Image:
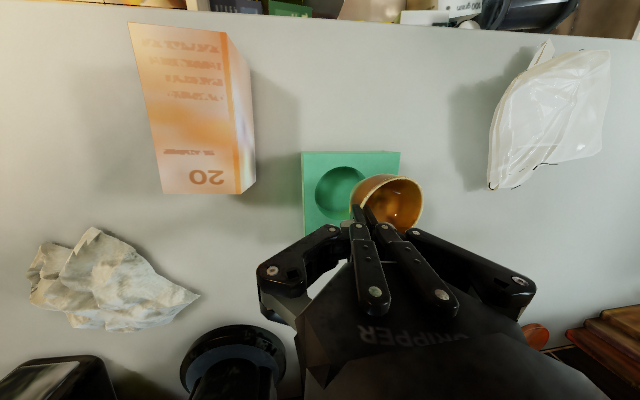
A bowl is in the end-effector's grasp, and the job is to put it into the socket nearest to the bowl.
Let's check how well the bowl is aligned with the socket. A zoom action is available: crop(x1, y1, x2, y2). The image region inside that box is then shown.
crop(280, 100, 440, 260)
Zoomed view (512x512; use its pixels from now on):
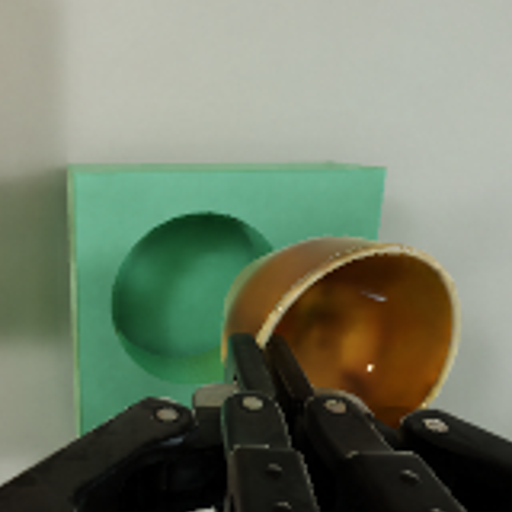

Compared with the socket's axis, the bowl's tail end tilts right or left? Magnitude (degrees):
Right, 11 degrees

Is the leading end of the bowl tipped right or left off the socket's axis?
Left
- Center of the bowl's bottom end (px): (268, 301)
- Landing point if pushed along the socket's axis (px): (259, 294)

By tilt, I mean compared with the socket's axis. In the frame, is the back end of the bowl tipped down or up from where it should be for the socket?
down
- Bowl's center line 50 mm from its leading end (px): (358, 363)

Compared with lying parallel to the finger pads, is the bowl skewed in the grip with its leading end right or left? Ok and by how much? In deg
Left, 20 degrees

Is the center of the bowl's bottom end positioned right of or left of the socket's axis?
Right

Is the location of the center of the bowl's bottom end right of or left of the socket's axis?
Right

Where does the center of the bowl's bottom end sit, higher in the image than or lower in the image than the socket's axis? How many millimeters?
Higher, 2.1 mm

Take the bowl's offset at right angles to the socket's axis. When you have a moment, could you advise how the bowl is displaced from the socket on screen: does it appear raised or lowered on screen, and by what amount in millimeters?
Raised, 2.1 mm
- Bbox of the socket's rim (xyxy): [111, 212, 285, 384]
